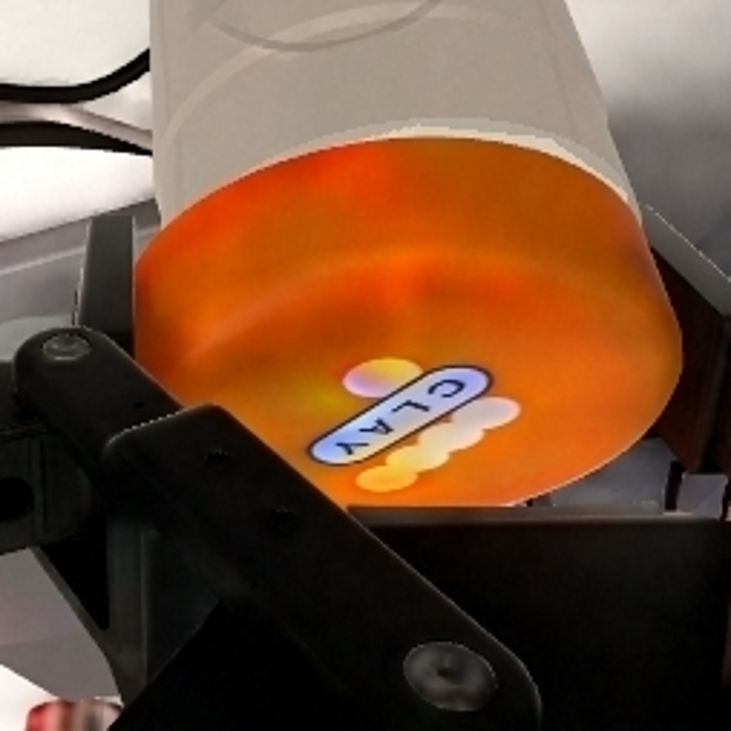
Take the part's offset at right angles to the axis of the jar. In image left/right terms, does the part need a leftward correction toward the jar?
No
